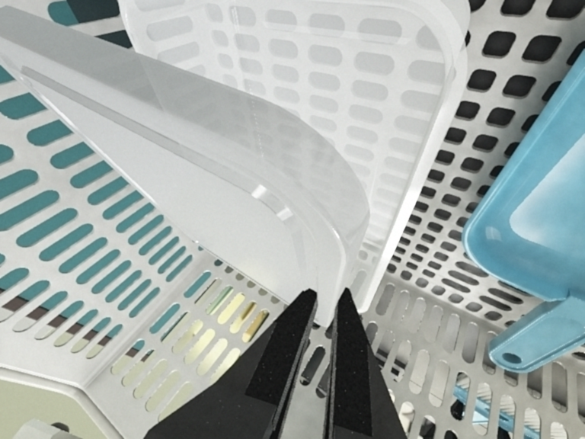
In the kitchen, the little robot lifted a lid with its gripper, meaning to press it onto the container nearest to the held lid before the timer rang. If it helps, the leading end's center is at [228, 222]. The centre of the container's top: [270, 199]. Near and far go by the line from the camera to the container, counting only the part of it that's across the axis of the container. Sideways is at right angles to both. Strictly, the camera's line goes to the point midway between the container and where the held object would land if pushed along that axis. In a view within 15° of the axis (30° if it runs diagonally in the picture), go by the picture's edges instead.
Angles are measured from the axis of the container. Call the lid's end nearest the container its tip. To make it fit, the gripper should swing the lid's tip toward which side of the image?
Right

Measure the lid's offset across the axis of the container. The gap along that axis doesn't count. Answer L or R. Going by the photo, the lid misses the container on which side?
L

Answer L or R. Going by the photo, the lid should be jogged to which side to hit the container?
R

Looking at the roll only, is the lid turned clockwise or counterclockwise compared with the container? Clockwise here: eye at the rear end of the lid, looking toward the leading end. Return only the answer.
Clockwise

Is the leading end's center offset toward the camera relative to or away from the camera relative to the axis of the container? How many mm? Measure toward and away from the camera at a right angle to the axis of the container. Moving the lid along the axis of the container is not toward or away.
15.6 mm away

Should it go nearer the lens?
Yes

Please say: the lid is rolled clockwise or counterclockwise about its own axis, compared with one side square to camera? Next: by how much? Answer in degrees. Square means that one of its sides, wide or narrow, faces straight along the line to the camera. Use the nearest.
31° counterclockwise

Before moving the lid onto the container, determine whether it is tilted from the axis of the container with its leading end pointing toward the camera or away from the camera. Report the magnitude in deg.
9° toward

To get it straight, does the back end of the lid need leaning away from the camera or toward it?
Toward the camera

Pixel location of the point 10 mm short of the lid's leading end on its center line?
[217, 236]

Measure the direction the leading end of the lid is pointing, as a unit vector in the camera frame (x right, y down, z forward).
[0.54, -0.76, 0.35]

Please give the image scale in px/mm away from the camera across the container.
0.9

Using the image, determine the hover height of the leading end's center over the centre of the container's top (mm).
22.3

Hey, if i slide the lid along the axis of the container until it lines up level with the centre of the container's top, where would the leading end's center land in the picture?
[251, 199]

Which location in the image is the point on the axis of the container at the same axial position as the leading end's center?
[246, 225]
